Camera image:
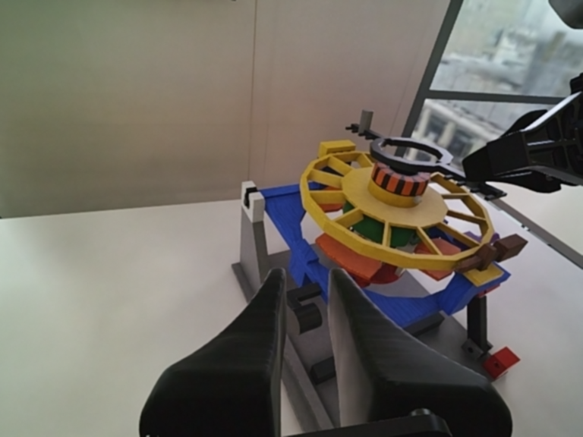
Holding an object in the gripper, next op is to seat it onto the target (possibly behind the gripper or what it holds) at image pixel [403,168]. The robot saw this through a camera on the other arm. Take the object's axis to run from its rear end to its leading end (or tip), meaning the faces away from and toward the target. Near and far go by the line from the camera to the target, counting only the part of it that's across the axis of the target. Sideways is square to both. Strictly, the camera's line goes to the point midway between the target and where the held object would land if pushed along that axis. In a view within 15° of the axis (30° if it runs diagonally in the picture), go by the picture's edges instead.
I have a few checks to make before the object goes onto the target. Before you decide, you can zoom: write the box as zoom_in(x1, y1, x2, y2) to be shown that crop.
zoom_in(300, 30, 550, 280)
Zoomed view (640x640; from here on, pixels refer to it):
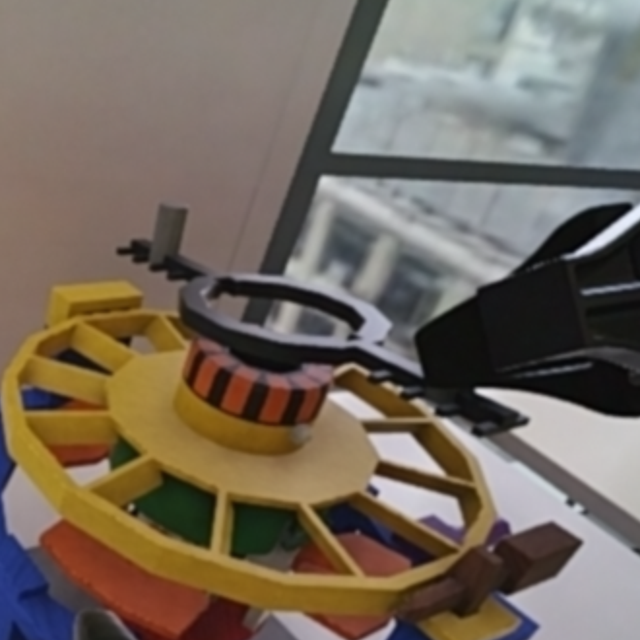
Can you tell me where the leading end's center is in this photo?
x=276, y=323
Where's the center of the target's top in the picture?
x=264, y=353
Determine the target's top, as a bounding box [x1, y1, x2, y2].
[196, 322, 334, 389]
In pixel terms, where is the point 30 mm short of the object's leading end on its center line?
x=297, y=255
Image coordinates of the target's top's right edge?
x=334, y=375
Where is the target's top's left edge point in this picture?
x=197, y=332
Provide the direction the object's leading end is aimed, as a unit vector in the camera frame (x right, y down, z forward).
[-0.07, 0.84, 0.54]
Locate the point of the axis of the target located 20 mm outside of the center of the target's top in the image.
x=280, y=312
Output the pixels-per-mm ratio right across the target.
2.3
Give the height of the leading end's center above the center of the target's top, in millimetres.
15.0 mm
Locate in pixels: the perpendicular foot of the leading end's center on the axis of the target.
x=276, y=323
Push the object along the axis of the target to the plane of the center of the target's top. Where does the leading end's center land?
x=264, y=354
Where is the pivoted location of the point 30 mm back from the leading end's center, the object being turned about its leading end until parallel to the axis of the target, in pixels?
x=303, y=257
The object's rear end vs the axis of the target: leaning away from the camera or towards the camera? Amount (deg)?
Away, 2.5°
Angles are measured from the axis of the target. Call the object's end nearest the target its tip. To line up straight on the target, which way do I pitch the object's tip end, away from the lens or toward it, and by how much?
Away from the lens, 2.5°
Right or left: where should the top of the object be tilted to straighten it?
right
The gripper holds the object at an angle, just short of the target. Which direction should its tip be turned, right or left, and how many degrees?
Left, 4.9 degrees
